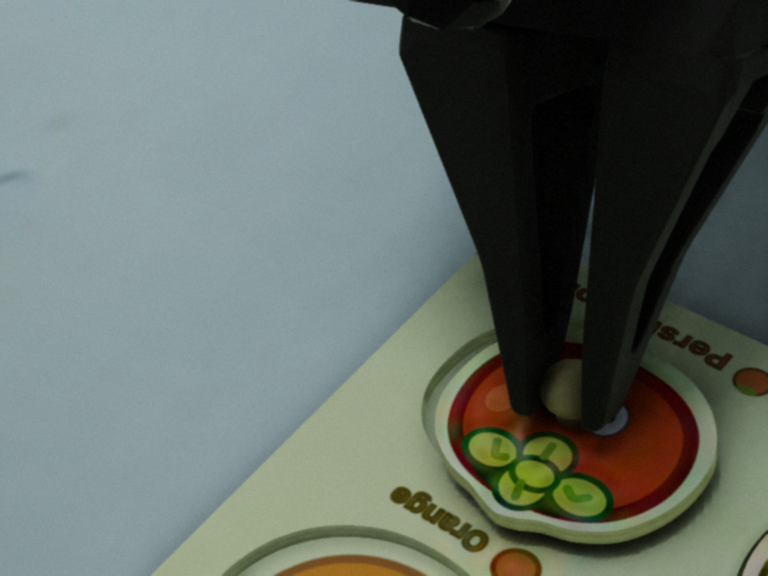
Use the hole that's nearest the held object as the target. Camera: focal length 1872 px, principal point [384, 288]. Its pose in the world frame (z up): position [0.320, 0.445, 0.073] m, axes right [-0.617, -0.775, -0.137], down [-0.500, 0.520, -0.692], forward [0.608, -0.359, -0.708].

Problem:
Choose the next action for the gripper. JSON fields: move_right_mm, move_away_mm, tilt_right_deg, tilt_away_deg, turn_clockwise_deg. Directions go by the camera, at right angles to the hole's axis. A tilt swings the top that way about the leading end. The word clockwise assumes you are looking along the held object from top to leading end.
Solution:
{"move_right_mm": -2.5, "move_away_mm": 11.7, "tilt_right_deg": 0, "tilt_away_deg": 1, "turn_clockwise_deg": 0}
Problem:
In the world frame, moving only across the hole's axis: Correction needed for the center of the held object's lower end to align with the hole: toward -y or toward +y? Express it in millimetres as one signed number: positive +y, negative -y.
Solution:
-5.2
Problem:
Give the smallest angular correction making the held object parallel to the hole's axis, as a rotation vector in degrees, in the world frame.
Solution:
[0, 1, 0]
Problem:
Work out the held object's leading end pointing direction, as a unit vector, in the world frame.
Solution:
[0.01, 0.00, -1.00]
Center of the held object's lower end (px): [574, 439]
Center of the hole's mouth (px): [559, 412]
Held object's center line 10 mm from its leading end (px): [571, 405]
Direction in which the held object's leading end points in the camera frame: [0.13, 0.69, 0.72]
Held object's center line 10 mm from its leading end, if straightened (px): [571, 404]
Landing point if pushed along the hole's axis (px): [576, 457]
